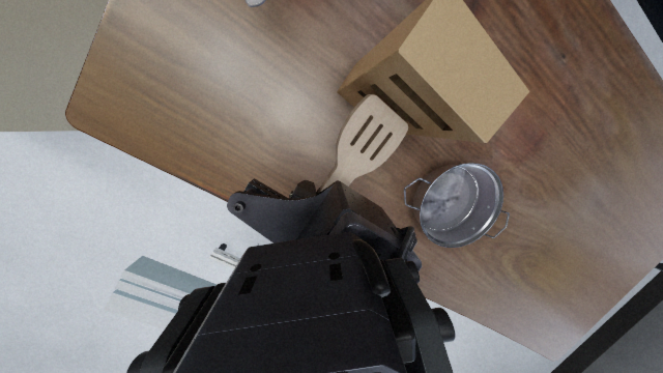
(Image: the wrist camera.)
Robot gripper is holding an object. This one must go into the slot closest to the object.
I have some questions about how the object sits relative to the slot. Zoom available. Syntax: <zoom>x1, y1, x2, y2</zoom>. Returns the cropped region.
<zoom>320, 70, 460, 210</zoom>
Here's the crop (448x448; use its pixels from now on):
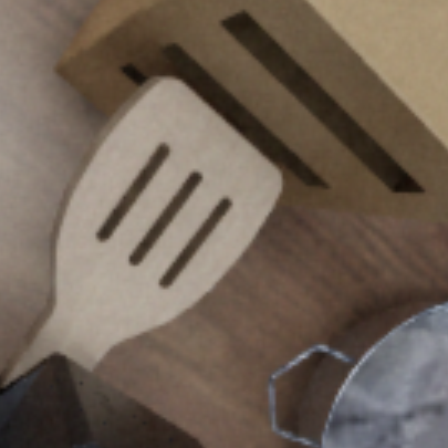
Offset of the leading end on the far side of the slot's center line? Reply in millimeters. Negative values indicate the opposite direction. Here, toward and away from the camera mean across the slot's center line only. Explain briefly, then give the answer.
Leading end at [225, 123], slot at [247, 120]
Gap along the axis ≈ 1.1 mm
Pushed straight in, it lands at [229, 118]
Its miss has a component of 9.3 px away from the camera
Scale that way ≈ 1.61 px/mm
Offset = 9.3 / 1.61 = 5.8 mm
Answer: 5.8
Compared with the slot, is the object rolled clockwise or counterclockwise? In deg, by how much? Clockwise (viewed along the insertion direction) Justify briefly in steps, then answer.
Across its leading end, its midline runs from [166, 70] to [279, 170]
Matched to the slot, that would run from [162, 70] to [284, 172]
So it's rolled about 6° clockwise
Answer: Clockwise, 6 degrees
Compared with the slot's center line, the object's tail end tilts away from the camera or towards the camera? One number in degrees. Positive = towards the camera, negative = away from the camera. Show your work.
If it were straight, the object would be seen about 73° from end-on
It's seen about 80° from end-on
Its tail end leans 80 - 73 = 7° away from the camera, so its leading end points towards the camera
Answer: -7
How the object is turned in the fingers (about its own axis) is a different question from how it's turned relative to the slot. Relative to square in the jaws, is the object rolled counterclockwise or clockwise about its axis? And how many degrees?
Clockwise, 13 degrees
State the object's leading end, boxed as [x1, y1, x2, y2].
[160, 70, 287, 173]
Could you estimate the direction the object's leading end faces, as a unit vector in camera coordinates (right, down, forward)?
[0.57, -0.77, -0.27]
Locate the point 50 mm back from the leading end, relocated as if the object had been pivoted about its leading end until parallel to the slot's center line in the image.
[88, 310]
